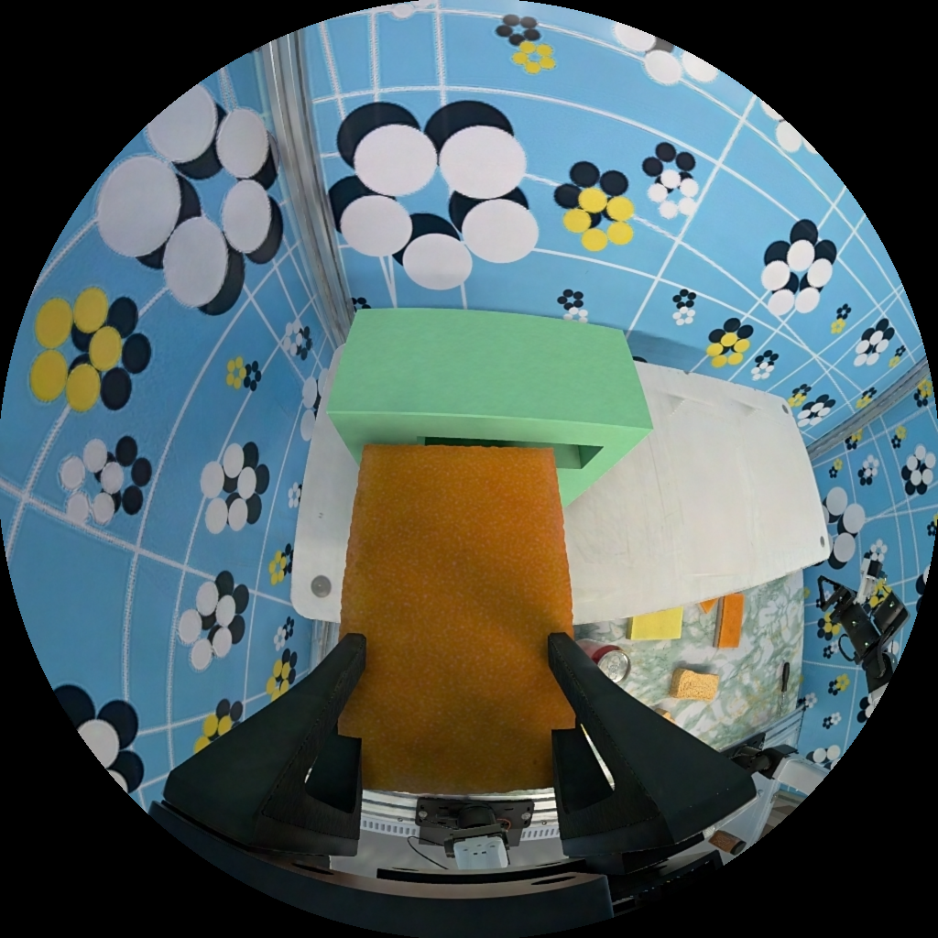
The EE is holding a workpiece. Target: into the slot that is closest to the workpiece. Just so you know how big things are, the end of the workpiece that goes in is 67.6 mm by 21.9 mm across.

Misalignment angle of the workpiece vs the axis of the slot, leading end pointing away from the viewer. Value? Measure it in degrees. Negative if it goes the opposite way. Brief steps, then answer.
If it were straight, the workpiece would be seen about 66° from end-on
It's seen about 61° from end-on
Its rear end leans 66 - 61 = 5° toward the viewer, so its leading end points away from the viewer
Answer: 5

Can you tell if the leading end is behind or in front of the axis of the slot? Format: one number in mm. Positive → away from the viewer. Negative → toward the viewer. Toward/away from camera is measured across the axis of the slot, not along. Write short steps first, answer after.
Leading end at (458, 459), slot at (509, 454)
Gap along the axis ≈ 2.6 mm
Pushed straight in, it lands at (458, 453)
Its miss has a component of 1.5 px toward the viewer
Scale that way ≈ 1.13 px/mm
Offset = 1.5 / 1.13 = 1.3 mm
Answer: -1.3

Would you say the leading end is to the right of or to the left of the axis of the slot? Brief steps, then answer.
Leading end at (458, 459), slot at (509, 454)
Gap along the axis ≈ 2.6 mm
Pushed straight in, it lands at (458, 453)
Its miss has a component of 51.4 px to the left
Scale that way ≈ 2.66 px/mm
Offset = 51.4 / 2.66 = 19.3 mm
Answer: Left

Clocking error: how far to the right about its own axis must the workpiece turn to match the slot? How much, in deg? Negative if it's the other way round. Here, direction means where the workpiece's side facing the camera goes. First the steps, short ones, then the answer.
Across its leading end, its midline runs from (370, 458) to (545, 461)
Matched to the slot, that would run from (369, 457) to (545, 462)
So it's rolled about 1° to the left
Answer: 1

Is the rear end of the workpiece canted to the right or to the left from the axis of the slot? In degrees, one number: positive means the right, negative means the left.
1

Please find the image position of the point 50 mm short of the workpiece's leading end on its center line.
(456, 597)

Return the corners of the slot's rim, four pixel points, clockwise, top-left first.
(416, 436), (604, 446), (582, 469), (420, 462)

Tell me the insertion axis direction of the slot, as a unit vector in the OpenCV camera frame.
[0.02, -0.92, 0.38]

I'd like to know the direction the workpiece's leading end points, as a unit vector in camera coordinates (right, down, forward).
[0.00, -0.89, 0.46]

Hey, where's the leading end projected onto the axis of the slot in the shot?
(509, 460)
